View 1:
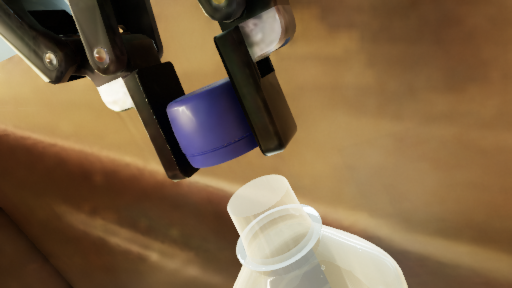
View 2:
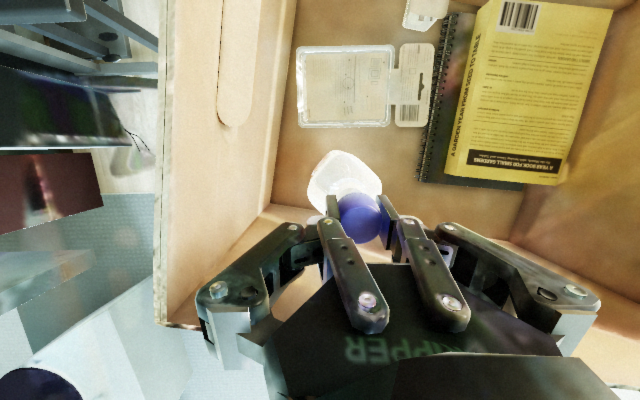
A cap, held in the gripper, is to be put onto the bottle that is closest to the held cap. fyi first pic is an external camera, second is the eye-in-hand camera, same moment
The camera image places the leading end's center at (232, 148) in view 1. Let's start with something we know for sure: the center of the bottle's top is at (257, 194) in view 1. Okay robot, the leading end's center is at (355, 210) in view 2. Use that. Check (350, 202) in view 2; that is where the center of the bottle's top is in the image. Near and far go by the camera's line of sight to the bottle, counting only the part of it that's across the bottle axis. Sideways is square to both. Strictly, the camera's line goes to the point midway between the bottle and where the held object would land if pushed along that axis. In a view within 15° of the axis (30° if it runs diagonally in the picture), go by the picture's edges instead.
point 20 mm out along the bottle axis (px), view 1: (232, 146)
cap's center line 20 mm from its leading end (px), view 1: (208, 92)
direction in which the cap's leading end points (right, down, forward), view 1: [0.38, 0.90, 0.22]
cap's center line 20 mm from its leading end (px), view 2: (359, 224)
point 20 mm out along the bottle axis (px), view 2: (354, 209)
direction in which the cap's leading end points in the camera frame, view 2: [-0.01, -0.38, 0.92]
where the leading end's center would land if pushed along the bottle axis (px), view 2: (351, 204)
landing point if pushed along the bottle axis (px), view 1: (255, 192)
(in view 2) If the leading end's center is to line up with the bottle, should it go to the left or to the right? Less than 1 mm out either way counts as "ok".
ok
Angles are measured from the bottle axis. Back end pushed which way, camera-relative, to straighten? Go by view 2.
Toward the camera.
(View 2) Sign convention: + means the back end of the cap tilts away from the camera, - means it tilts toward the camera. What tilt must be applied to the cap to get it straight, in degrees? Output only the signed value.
-9
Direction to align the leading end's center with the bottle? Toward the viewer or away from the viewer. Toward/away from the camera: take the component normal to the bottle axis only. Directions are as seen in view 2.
toward
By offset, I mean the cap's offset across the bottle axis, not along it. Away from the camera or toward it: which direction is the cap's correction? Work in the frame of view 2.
Toward the camera.
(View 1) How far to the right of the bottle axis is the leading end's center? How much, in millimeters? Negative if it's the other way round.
-0.1
